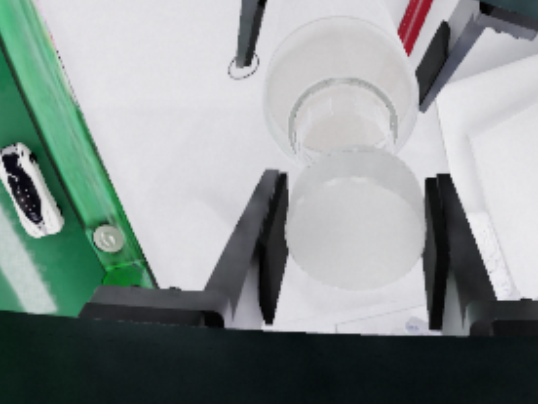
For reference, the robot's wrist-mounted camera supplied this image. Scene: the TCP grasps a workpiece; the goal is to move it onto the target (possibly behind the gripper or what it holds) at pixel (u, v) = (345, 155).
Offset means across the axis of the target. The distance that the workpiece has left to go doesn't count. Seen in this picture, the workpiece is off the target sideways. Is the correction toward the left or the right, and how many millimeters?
Toward the left, 2 mm

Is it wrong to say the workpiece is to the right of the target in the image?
No

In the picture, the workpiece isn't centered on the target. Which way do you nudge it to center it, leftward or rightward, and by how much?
Leftward, 2 mm

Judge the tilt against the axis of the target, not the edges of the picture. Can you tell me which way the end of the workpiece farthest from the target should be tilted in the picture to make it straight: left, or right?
Right
